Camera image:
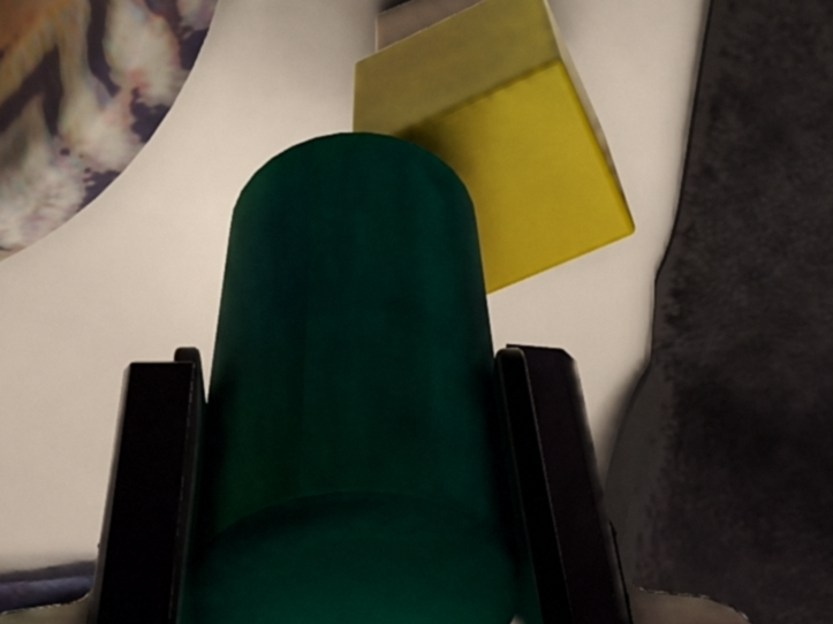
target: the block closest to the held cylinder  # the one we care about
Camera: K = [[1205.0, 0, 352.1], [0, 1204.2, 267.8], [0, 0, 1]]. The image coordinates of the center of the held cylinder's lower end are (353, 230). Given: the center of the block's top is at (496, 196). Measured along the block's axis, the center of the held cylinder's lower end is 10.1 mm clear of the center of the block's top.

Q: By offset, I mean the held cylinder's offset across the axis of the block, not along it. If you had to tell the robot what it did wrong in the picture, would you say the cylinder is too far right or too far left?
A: I'd say it's too far left.
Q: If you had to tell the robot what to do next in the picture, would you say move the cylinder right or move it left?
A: I'd say move it right.
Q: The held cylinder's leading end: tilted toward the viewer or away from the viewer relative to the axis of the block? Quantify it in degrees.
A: toward, 6 degrees
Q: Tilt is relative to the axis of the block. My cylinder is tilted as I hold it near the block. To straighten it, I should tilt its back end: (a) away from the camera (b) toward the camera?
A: b
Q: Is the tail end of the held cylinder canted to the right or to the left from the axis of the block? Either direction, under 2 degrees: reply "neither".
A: neither
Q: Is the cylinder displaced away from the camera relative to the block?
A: No
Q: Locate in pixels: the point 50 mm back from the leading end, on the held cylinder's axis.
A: (361, 562)
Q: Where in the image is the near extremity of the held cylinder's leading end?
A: (333, 128)
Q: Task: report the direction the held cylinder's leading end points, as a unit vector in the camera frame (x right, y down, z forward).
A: [-0.01, -0.64, 0.76]
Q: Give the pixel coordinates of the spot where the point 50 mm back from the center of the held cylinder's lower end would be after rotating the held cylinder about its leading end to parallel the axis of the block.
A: (363, 522)
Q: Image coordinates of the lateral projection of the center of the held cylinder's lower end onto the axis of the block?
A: (506, 236)
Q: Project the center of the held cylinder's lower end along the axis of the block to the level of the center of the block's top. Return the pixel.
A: (351, 189)
